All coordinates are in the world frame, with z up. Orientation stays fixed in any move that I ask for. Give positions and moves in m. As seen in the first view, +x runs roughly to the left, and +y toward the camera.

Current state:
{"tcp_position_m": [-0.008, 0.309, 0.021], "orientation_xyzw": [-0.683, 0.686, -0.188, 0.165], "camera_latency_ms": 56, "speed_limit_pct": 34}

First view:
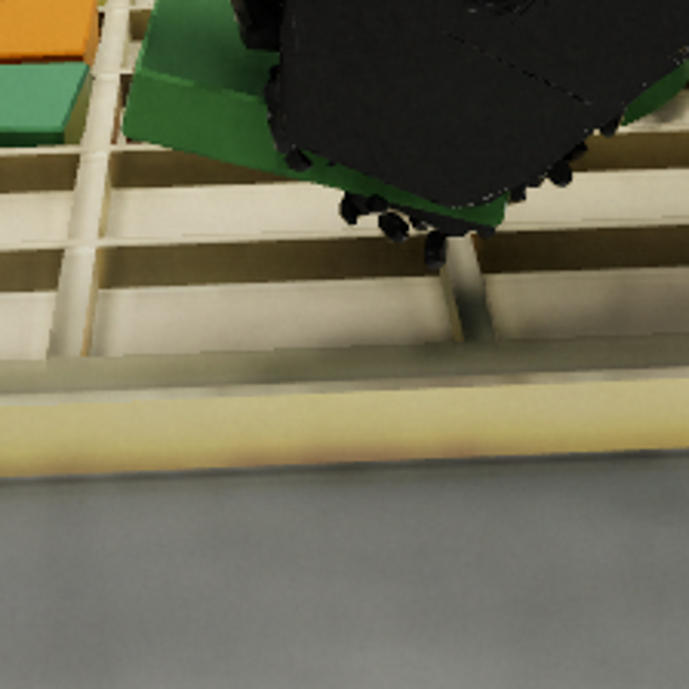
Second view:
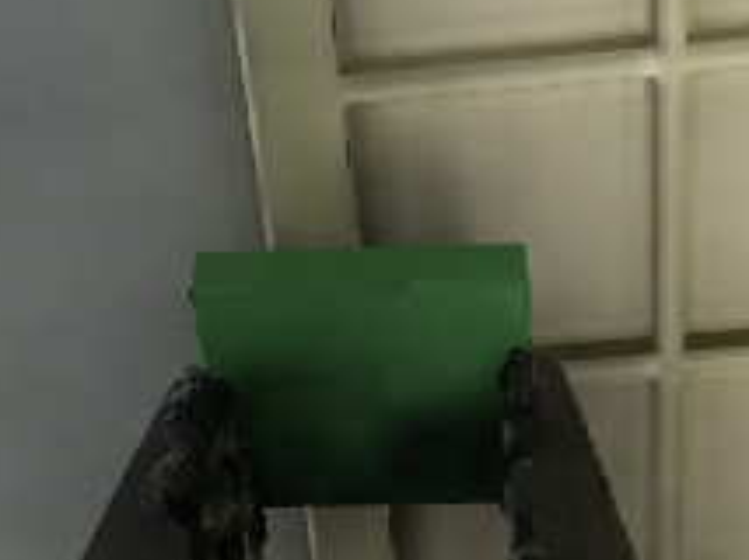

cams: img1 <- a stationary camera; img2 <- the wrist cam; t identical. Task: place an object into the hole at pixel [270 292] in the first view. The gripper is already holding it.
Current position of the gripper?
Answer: [-0.008, 0.309, 0.021]
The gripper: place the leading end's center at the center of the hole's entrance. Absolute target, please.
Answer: [-0.004, 0.297, 0.005]
